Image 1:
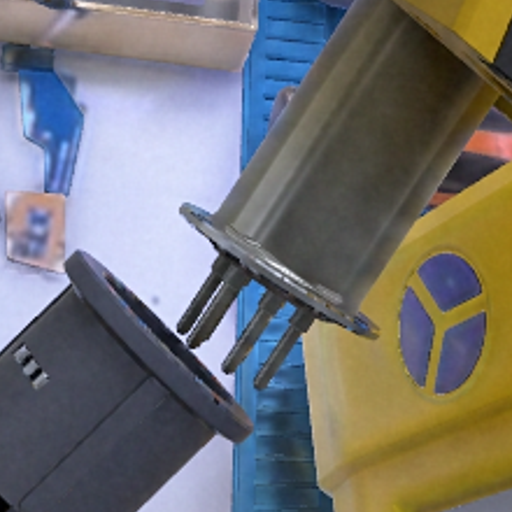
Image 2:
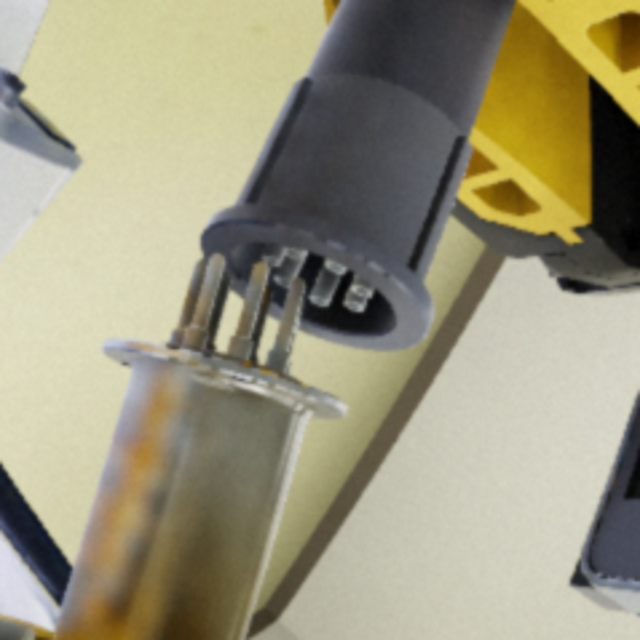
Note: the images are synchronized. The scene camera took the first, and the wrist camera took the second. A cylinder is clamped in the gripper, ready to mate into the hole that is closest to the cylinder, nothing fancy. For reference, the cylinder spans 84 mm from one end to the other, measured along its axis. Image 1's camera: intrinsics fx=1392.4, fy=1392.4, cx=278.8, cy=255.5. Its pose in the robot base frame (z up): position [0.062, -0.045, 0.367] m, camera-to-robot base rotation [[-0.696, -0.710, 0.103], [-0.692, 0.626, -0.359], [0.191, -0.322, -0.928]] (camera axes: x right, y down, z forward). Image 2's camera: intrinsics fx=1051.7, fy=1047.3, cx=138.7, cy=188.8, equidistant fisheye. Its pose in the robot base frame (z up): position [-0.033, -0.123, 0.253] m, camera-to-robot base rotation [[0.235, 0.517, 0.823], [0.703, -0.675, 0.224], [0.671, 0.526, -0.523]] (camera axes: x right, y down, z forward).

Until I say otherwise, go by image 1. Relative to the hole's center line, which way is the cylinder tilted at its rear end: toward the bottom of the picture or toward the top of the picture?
Up

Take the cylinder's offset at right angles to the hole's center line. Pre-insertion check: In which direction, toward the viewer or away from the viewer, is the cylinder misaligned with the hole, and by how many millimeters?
Away from the viewer, 5.0 mm

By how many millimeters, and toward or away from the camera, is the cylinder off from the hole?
5.0 mm away from the camera.

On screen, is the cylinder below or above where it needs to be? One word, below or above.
below

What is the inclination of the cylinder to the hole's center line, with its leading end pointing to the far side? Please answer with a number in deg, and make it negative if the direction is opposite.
5.6

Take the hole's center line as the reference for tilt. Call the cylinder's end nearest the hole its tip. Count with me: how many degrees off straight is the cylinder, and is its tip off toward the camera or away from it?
5.6 degrees, away from the camera.
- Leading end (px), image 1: (220, 361)
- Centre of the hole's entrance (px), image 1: (167, 338)
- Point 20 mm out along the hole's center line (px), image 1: (288, 221)
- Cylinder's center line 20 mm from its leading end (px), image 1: (310, 224)
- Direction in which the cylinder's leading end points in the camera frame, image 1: [-0.55, 0.83, 0.06]
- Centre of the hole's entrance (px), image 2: (311, 291)
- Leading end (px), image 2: (254, 272)
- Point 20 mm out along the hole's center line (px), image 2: (243, 438)
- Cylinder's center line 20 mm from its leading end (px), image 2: (208, 437)
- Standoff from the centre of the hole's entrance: 2.4 mm
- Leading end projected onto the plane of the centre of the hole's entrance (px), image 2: (262, 254)
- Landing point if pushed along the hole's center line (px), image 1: (206, 374)
